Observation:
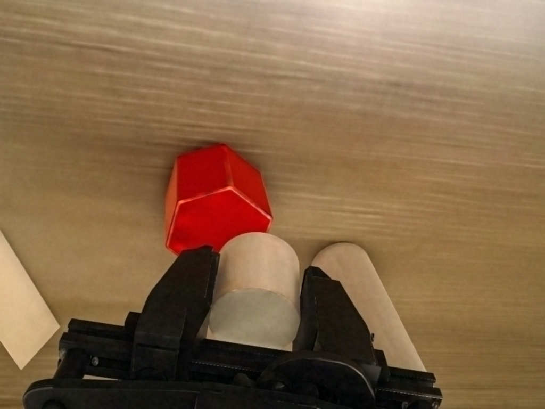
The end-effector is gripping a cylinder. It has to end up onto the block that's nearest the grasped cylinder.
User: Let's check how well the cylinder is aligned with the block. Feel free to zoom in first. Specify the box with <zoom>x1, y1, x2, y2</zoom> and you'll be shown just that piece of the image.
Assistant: <zoom>180, 140, 440, 400</zoom>
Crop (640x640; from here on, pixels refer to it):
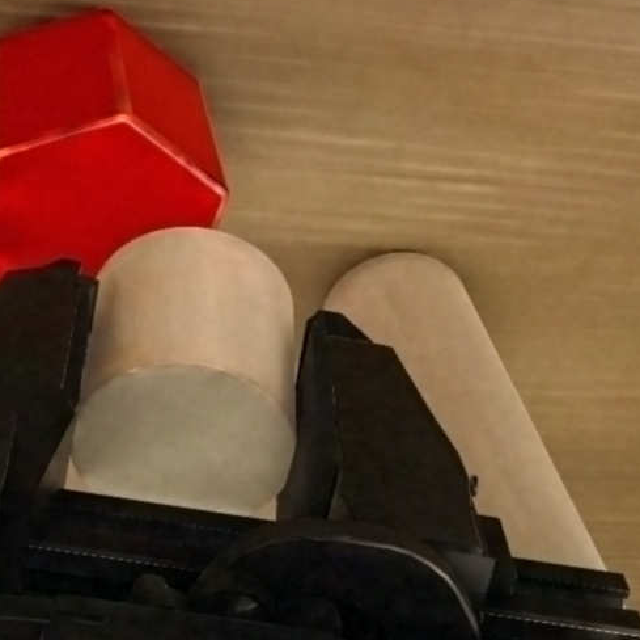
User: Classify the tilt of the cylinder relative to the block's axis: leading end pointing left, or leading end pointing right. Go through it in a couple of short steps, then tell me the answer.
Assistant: Leading end at (192, 307)
20 mm back along its center line: (184, 402)
If it were straight, that would be at (209, 396)
The difference has a component of 24.9 px left
At about 7.55 px/mm, that's 24.9 / 7.55 = 3.3 mm
Its back end leans asin(3.3 / 20) = 9° that way, so its leading end points right
So: right
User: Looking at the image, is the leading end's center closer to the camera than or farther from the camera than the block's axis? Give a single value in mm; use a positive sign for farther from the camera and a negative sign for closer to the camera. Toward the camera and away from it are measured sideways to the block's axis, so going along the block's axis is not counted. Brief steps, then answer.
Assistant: Leading end at (192, 307), block at (97, 230)
Gap along the axis ≈ 21.7 mm
Pushed straight on, it lands at (177, 226)
Its miss has a component of 7.6 px farther from the camera
Scale that way ≈ 5.34 px/mm
Offset = 7.6 / 5.34 = 1.4 mm
So: 1.4
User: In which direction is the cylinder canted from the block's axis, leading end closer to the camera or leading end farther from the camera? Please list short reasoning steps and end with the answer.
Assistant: Leading end at (192, 307)
20 mm back along its center line: (184, 402)
If it were straight, that would be at (209, 396)
The difference has a component of 3.7 px farther from the camera
At about 5.85 px/mm, that's 3.7 / 5.85 = 0.6 mm
Its back end leans asin(0.6 / 20) = 2° that way, so its leading end points closer to the camera
So: closer
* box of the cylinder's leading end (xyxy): [91, 225, 293, 384]
